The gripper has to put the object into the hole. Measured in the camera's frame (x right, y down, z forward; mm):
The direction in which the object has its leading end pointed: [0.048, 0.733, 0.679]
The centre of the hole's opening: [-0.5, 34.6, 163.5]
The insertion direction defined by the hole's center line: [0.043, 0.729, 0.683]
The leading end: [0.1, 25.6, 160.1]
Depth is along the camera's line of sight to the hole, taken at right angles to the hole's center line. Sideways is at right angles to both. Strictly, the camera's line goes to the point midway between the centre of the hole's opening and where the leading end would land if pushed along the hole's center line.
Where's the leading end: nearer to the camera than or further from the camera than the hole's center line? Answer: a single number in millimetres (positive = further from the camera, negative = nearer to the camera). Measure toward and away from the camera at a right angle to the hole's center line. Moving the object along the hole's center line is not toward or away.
+3.6

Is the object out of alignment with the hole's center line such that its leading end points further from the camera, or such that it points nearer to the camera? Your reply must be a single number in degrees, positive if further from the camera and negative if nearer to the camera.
0

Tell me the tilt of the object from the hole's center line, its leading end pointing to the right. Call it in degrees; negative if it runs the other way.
0
